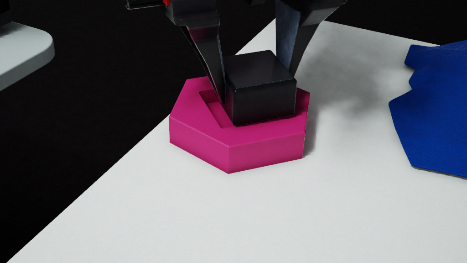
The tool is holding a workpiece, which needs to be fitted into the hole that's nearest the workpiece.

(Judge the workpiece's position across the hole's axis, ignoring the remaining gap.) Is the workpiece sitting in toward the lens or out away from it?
in

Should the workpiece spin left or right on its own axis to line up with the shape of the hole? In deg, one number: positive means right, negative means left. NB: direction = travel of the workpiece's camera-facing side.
1

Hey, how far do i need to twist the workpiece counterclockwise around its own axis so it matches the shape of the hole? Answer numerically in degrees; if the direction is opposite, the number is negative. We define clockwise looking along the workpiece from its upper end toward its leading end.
1

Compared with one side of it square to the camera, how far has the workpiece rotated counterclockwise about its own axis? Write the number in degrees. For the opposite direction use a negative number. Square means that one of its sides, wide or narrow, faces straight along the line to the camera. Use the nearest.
22
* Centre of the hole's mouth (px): [242, 103]
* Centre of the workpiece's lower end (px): [252, 103]
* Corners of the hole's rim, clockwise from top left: [197, 91], [260, 81], [288, 116], [221, 128]
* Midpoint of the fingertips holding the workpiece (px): [252, 96]
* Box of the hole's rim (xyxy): [197, 81, 288, 128]
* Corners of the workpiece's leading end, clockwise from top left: [212, 92], [269, 82], [295, 115], [233, 127]
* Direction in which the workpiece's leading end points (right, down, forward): [-0.01, 0.82, 0.58]
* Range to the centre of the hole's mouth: 46.5 cm
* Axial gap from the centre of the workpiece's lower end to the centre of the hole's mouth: 2.0 mm
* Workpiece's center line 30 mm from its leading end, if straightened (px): [254, 68]
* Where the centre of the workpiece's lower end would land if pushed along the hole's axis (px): [252, 105]
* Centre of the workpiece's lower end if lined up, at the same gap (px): [242, 101]
